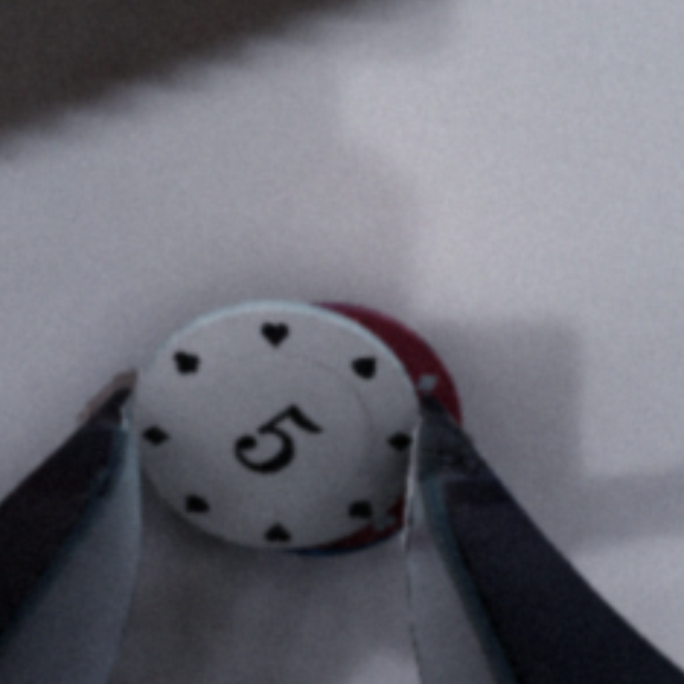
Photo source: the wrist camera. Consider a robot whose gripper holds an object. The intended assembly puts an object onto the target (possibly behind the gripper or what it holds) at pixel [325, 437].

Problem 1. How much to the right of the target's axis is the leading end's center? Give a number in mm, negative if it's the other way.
-6.7
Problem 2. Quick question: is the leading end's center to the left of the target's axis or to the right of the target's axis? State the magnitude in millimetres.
6.7 mm left
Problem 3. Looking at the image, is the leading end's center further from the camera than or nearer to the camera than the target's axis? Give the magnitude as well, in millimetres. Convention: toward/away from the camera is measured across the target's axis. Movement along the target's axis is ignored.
2.4 mm nearer
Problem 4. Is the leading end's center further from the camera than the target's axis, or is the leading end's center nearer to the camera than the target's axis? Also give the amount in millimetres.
2.4 mm nearer
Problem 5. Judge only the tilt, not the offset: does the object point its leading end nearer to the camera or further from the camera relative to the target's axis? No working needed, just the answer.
nearer
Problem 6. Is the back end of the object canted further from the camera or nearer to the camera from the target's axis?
further
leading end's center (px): [276, 428]
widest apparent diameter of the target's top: 277 px
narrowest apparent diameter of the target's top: 242 px
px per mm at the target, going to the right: 7.2
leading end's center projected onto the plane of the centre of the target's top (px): [277, 421]
